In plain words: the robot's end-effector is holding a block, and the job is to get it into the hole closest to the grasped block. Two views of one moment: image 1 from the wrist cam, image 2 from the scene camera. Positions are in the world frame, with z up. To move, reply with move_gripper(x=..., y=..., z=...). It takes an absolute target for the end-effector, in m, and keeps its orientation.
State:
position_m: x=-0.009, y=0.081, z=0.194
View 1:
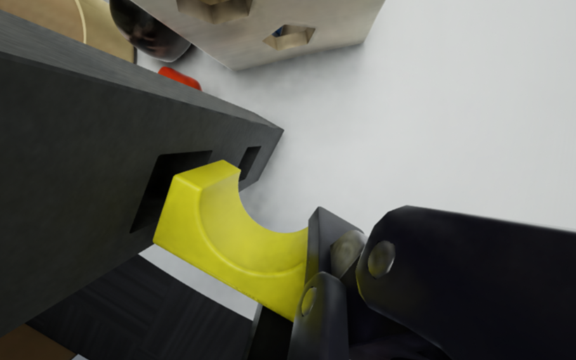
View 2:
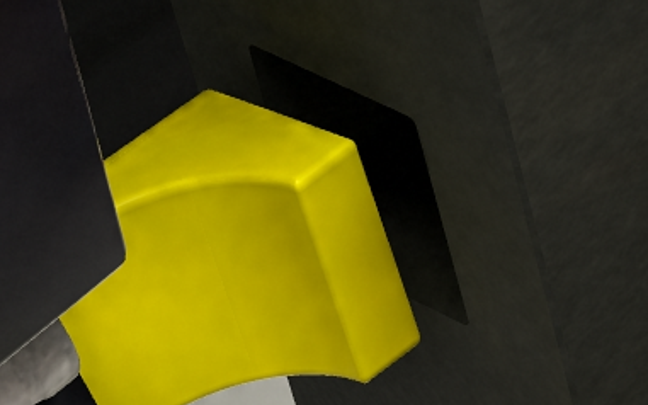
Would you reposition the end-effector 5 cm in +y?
move_gripper(x=-0.009, y=0.131, z=0.194)
